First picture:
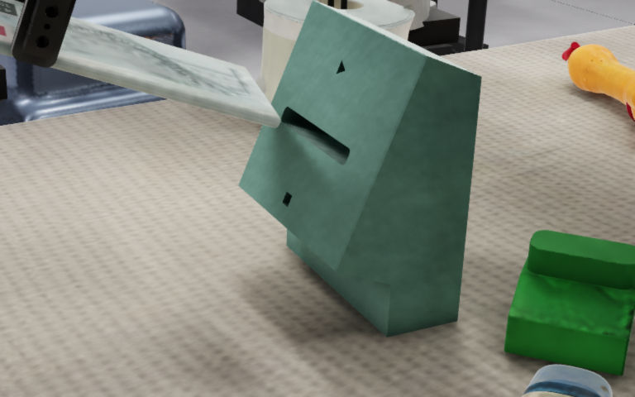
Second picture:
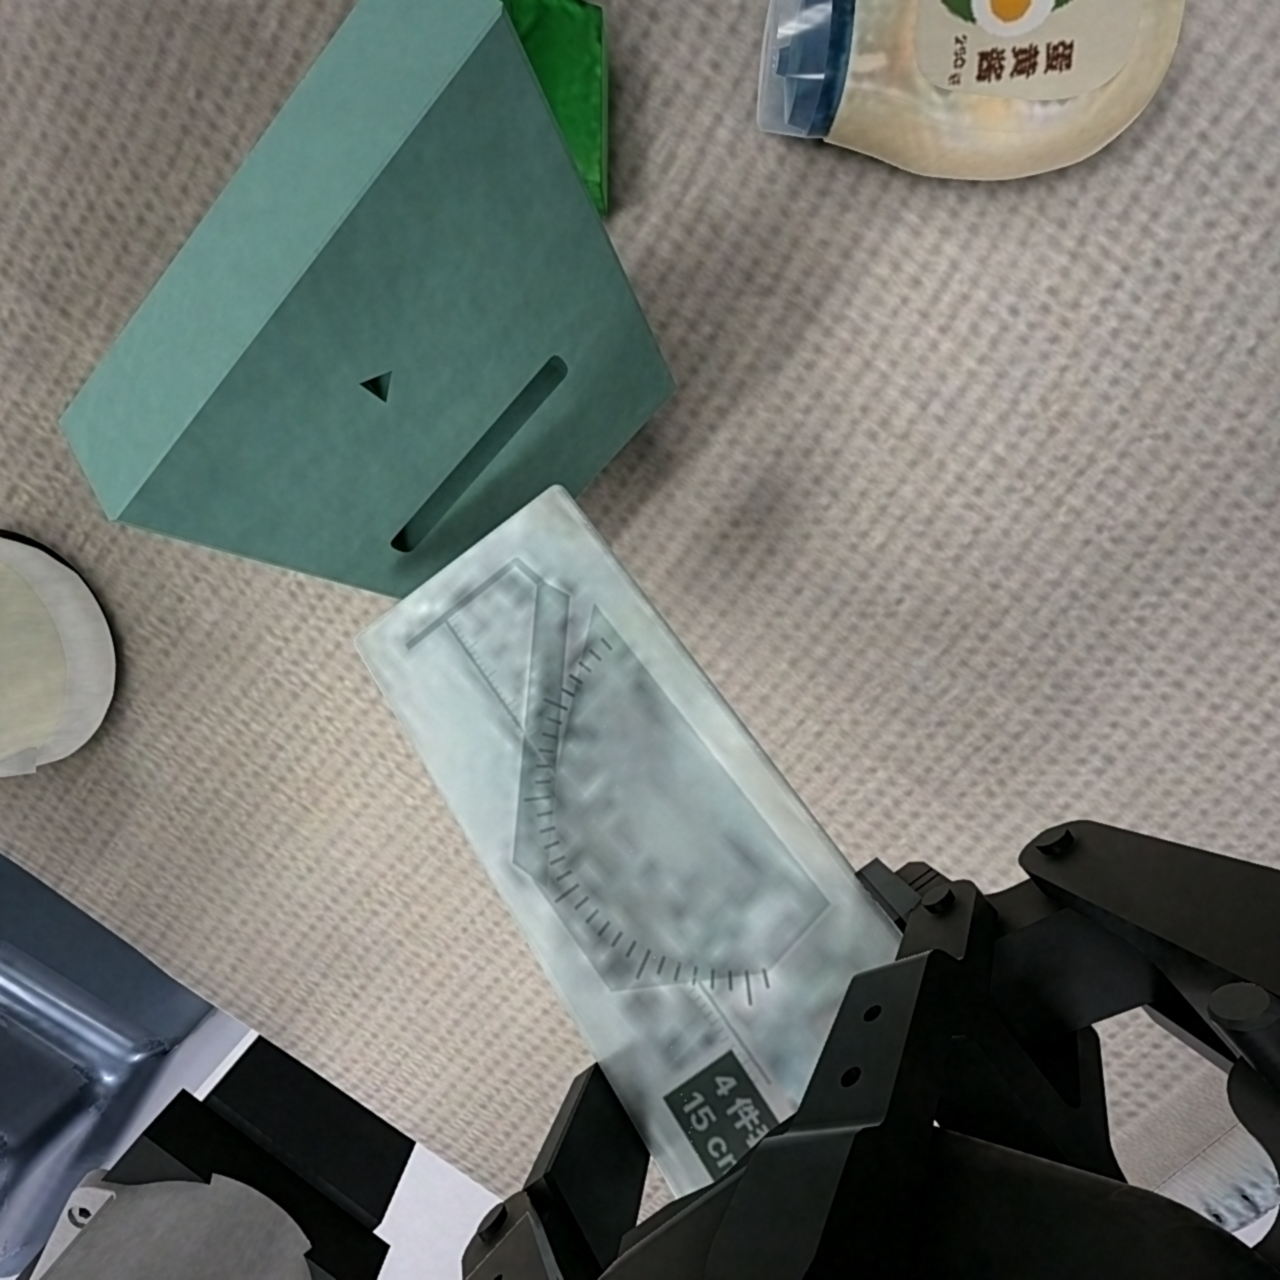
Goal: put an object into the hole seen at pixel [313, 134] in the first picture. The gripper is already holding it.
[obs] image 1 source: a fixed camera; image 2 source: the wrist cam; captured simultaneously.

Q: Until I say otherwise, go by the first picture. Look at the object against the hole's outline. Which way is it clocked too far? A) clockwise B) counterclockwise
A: A
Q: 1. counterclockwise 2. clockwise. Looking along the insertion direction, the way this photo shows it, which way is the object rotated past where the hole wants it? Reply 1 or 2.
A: 2
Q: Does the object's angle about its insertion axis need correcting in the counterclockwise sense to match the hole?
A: Yes.
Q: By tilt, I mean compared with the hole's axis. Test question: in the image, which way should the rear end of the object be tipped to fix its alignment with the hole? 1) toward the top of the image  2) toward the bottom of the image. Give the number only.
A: 1
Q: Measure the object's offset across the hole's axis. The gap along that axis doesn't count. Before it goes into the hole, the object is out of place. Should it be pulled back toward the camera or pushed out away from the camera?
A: Pulled back
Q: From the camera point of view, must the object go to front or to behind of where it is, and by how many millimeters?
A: To front, 23 mm
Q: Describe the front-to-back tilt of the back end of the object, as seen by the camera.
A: Leaning away from the camera
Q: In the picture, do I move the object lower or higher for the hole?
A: Move it lower in the picture.
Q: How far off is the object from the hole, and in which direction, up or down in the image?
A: 12 mm up
